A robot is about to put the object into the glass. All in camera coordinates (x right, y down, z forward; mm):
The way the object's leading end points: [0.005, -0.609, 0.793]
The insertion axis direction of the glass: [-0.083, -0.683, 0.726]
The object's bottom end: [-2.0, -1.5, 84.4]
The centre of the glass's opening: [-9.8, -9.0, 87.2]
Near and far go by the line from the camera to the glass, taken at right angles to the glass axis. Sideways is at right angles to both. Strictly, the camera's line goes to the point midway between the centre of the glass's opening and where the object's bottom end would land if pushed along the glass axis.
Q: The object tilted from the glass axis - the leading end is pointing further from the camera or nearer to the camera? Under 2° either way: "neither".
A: Further
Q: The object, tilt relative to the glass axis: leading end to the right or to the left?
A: Right
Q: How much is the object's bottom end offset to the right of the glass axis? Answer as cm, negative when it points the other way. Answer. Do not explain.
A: 0.72
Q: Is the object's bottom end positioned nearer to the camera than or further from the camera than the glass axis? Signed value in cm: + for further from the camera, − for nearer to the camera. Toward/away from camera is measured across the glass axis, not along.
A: 0.34
